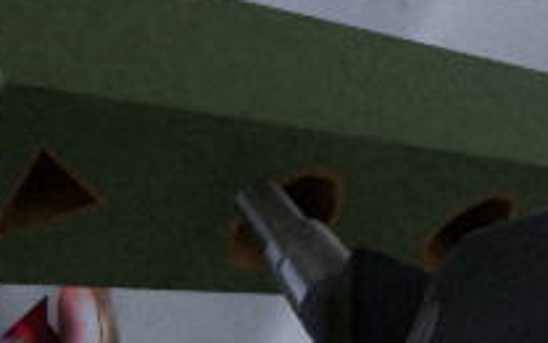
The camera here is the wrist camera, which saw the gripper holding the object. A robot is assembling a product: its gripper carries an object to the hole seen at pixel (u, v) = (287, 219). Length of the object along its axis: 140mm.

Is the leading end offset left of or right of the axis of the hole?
Left

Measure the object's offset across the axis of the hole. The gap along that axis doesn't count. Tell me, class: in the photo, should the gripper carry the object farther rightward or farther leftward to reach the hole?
It should carry it farther rightward.

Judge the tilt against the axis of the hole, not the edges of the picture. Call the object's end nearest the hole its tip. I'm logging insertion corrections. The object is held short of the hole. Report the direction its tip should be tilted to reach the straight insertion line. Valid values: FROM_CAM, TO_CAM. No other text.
TO_CAM

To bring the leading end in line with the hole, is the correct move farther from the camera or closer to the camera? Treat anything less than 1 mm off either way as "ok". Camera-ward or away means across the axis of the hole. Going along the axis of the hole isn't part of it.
Farther

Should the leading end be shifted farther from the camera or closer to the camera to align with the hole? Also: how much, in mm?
Farther, 17.2 mm
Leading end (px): (256,197)
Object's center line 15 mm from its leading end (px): (310,266)
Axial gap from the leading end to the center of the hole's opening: 6.0 mm
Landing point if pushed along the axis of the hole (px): (233,164)
